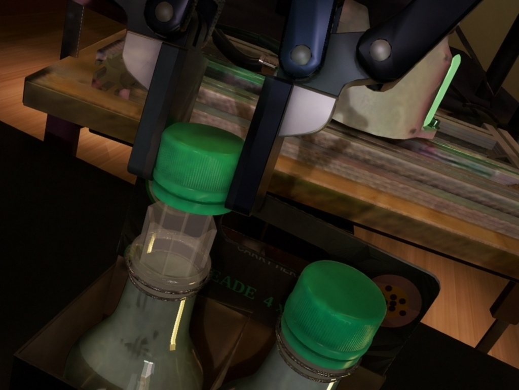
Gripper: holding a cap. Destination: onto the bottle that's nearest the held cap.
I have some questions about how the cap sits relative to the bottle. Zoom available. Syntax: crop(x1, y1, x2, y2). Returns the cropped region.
crop(90, 120, 250, 280)
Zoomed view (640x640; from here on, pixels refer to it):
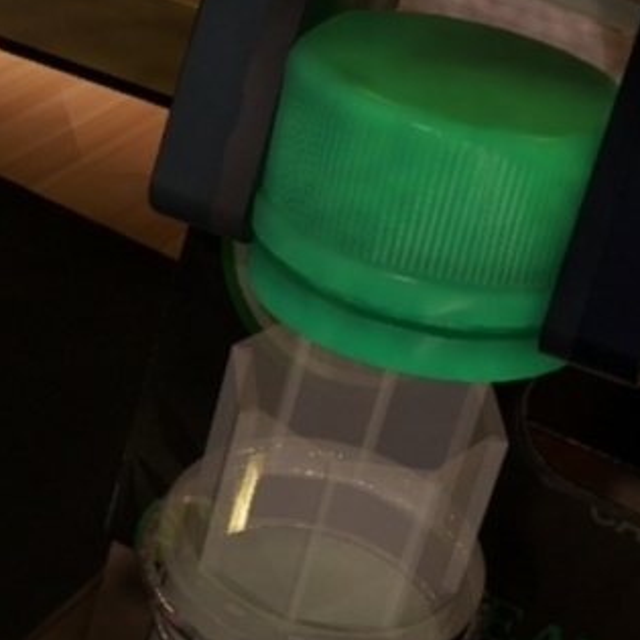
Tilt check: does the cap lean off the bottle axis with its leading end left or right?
right
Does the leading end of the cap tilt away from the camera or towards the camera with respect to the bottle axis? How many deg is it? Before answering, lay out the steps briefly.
If it were straight, the cap would be seen about 60° from end-on
It's seen about 66° from end-on
Its top leans 66 - 60 = 6° away from the camera, so its leading end points towards the camera
Final answer: towards, 6°
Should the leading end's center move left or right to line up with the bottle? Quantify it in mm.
left, 1.4 mm
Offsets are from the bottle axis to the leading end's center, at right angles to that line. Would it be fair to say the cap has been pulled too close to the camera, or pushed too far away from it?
pushed
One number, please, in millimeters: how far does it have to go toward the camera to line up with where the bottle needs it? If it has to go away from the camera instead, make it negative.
+4.0 mm
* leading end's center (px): (419, 300)
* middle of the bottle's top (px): (370, 394)
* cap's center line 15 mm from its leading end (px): (462, 109)
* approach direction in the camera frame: [-0.31, 0.83, 0.47]
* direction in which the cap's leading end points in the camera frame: [-0.25, 0.89, 0.38]
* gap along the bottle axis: 6.4 mm
